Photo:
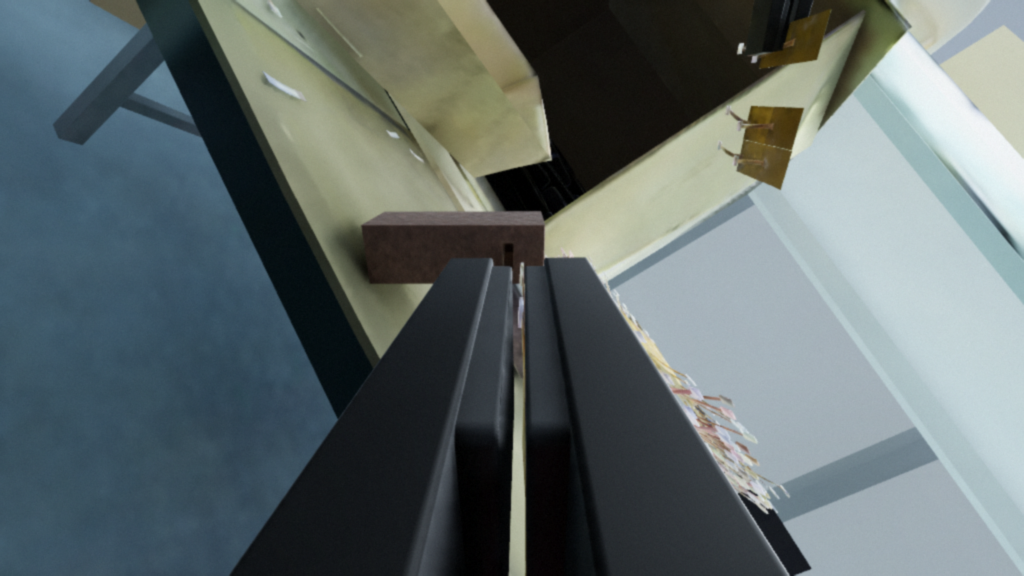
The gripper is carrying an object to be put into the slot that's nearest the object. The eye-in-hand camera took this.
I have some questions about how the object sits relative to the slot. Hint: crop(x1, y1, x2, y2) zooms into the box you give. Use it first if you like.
crop(470, 230, 570, 330)
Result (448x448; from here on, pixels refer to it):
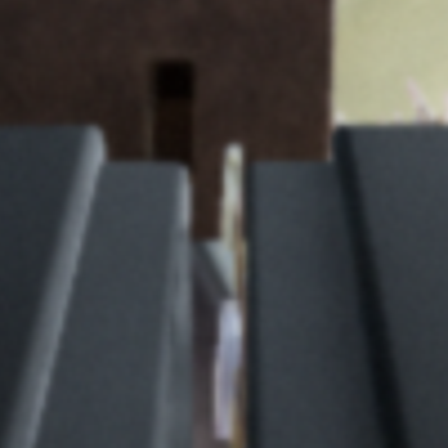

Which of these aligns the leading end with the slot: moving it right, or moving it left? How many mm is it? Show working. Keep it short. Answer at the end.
Leading end at (230, 185), slot at (170, 118)
Gap along the axis ≈ 2.3 mm
Pushed straight in, it lands at (230, 177)
Its miss has a component of 60.7 px right
Scale that way ≈ 11.86 px/mm
Offset = 60.7 / 11.86 = 5.1 mm
Answer: left, 5.1 mm

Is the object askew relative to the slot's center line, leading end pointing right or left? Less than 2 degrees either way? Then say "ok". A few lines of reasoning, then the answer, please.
Leading end at (230, 185)
30 mm back along its center line: (234, 320)
If it were straight, that would be at (235, 329)
The difference has a component of 0.9 px left
At about 14.81 px/mm, that's 0.9 / 14.81 = 0.1 mm
Its tail end leans asin(0.1 / 30) = 0° that way
Answer: ok

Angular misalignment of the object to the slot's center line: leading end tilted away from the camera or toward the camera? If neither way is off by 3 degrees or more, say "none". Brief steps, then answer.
If it were straight, the object would be seen about 19° from end-on
It's seen about 18° from end-on
Its tail end leans 19 - 18 = 1° toward the camera, so its leading end points away from the camera
Answer: none

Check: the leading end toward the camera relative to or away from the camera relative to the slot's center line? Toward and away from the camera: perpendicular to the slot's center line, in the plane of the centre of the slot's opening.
away

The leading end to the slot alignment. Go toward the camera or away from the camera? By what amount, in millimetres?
toward, 5.1 mm
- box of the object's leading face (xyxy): [221, 145, 240, 226]
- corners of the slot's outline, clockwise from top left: (146, 60), (194, 60), (194, 175), (147, 175)
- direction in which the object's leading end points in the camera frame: [0.01, -0.34, 0.94]
